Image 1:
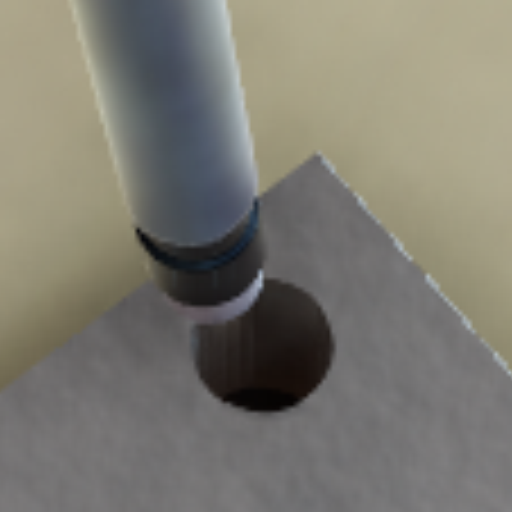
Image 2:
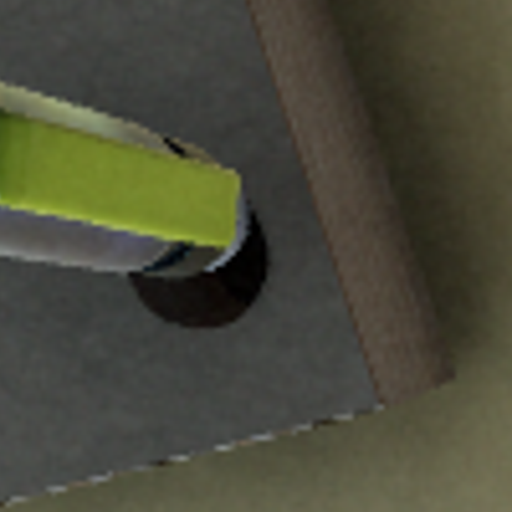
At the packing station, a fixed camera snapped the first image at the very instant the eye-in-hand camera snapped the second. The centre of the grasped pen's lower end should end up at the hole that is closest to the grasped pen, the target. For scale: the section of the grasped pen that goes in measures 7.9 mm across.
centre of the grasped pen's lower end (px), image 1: (211, 277)
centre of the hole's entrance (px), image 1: (262, 344)
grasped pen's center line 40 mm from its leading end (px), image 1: (155, 31)
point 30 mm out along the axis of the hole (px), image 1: (266, 160)
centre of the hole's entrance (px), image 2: (194, 252)
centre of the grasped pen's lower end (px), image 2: (196, 215)
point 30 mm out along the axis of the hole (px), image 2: (50, 272)
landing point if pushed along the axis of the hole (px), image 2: (231, 211)
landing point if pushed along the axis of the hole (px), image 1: (211, 325)
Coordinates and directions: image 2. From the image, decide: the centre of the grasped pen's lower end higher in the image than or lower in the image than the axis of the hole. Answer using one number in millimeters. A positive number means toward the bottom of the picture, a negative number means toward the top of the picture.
-2.4
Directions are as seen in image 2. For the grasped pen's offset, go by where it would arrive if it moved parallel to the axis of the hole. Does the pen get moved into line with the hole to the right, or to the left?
left
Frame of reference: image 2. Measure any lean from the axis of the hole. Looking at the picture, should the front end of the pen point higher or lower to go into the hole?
higher
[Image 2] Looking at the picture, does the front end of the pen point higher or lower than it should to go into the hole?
lower
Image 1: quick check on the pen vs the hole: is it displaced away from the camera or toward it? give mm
away from the camera, 1.3 mm
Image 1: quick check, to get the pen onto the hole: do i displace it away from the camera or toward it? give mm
toward the camera, 1.3 mm
